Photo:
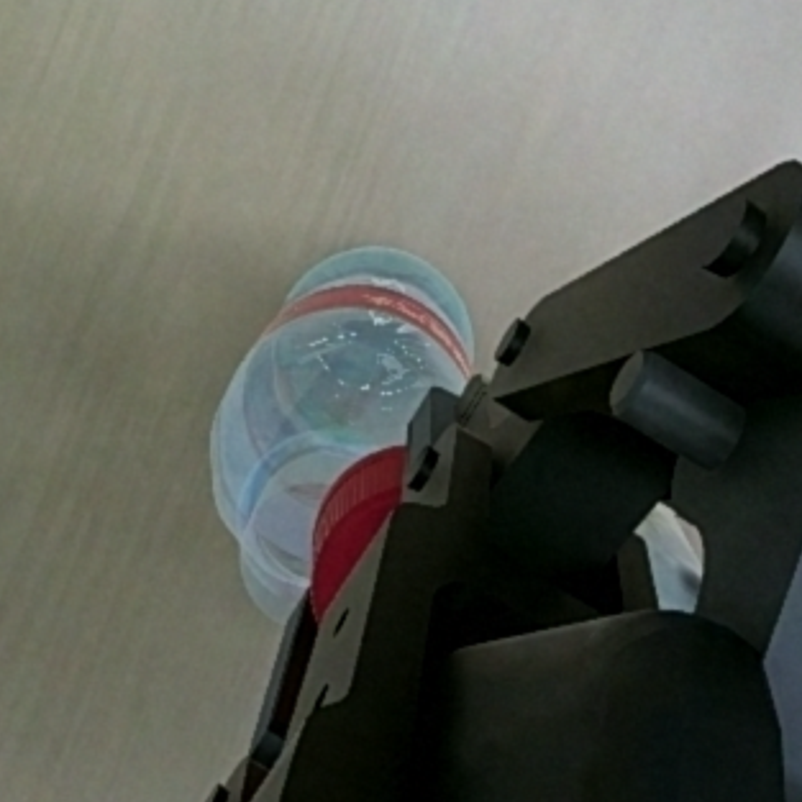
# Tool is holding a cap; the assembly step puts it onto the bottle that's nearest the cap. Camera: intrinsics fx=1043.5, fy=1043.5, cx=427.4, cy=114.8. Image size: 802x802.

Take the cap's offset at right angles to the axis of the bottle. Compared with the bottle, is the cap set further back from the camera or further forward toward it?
Further forward
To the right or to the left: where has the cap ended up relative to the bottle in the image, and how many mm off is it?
To the right, 14.1 mm
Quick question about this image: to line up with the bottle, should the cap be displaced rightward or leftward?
It should be displaced leftward.
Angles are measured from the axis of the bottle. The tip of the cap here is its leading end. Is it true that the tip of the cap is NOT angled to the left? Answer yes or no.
no
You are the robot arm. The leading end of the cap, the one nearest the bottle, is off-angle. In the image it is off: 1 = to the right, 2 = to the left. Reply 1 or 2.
2
